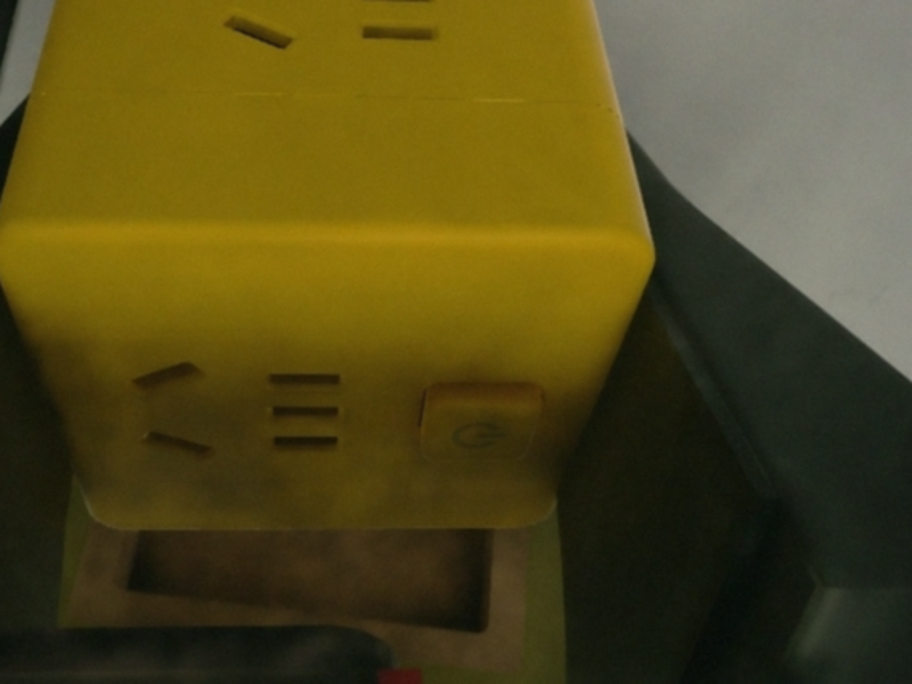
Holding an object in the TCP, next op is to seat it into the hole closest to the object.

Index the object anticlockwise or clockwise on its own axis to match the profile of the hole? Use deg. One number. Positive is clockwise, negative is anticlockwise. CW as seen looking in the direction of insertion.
+8
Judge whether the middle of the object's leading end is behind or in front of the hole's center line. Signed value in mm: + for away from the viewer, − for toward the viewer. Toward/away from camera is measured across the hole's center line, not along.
-0.3
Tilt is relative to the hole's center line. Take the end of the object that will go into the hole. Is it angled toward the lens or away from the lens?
Toward the lens
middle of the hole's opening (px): (325, 439)
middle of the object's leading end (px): (326, 350)
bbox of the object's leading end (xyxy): [106, 203, 536, 534]
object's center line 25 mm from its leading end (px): (328, 240)
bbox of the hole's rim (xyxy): [111, 274, 506, 634]
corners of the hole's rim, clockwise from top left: (187, 274), (506, 314), (488, 634), (111, 588)
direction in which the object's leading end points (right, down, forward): [-0.07, 0.61, 0.79]
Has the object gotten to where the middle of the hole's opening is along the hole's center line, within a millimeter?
no
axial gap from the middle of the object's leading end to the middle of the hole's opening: 35.8 mm
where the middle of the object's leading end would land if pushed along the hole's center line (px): (324, 441)
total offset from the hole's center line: 0.3 mm
